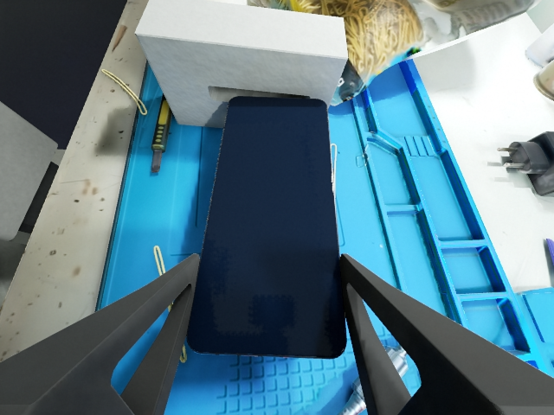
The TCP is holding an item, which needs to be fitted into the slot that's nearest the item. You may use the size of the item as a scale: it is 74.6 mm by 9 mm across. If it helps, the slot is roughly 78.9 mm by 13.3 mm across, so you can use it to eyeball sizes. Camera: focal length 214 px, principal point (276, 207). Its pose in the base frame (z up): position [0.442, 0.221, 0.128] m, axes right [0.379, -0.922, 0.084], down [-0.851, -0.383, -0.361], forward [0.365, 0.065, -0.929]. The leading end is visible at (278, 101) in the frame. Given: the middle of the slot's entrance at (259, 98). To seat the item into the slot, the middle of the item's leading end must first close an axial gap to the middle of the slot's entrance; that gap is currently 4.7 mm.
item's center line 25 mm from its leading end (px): (276, 125)
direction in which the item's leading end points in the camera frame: [0.04, -0.91, 0.41]
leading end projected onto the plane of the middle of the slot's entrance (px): (278, 96)
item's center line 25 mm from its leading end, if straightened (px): (276, 126)
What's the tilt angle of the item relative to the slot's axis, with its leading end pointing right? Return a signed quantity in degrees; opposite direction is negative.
0
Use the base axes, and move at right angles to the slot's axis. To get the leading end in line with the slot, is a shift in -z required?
yes
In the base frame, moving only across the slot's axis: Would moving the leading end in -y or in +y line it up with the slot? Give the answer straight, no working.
+y
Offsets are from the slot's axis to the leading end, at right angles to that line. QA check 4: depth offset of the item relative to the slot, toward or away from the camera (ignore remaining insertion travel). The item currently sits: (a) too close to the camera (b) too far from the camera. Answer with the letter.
a
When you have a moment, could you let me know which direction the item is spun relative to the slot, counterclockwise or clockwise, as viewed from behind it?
Counterclockwise
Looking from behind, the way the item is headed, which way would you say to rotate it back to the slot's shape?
Clockwise.
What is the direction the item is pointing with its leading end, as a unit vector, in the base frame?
[0.94, 0.34, -0.04]
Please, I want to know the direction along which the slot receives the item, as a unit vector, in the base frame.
[0.94, 0.34, 0.00]
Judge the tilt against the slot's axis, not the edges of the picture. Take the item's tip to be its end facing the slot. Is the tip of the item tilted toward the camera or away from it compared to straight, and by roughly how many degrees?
Away from the camera, 3°
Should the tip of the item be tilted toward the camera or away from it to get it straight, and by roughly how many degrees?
Toward the camera, 3°
